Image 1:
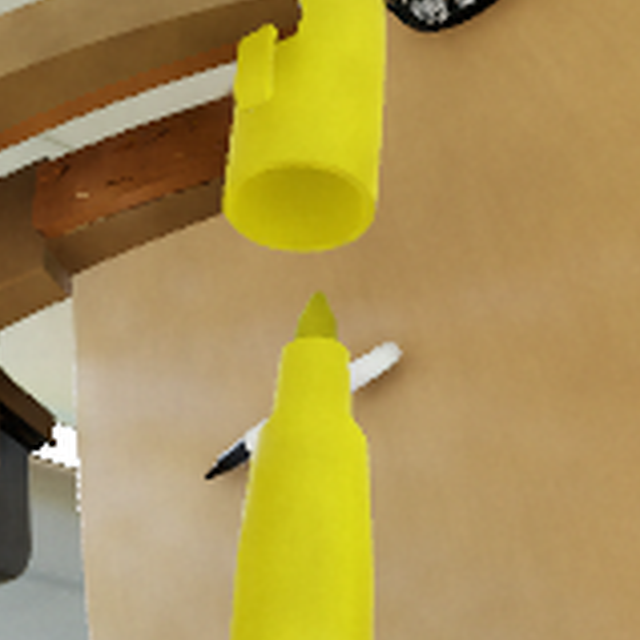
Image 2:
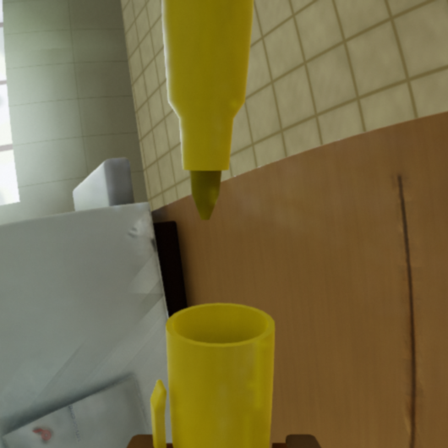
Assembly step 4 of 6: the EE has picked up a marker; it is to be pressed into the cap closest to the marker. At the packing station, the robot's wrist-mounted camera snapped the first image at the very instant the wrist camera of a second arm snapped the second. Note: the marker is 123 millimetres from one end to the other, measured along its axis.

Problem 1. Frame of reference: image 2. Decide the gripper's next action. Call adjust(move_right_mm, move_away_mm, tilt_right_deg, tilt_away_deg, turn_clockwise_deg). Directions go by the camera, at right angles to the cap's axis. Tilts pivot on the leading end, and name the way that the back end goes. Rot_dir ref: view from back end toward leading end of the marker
adjust(1.6, -2.9, -2, 0, 0)

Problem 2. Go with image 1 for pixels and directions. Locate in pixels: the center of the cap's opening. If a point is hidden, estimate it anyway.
[298, 208]

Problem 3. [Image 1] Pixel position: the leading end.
[318, 294]

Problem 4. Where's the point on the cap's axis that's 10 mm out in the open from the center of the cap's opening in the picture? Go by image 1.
[291, 290]

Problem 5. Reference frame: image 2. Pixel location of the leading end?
[205, 219]

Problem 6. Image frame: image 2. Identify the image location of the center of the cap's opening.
[220, 322]

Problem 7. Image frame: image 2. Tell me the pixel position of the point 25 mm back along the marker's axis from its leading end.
[207, 11]

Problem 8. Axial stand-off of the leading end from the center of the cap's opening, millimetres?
12.1 mm

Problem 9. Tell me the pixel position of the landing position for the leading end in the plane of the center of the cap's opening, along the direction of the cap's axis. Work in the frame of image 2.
[207, 313]

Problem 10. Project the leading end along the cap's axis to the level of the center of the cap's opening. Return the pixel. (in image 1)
[326, 192]

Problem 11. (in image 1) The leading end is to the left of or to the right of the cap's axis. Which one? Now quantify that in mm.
right, 2.2 mm

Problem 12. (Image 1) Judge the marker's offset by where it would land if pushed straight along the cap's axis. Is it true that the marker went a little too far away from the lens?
No

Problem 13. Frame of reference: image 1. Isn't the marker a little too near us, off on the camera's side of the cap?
Yes
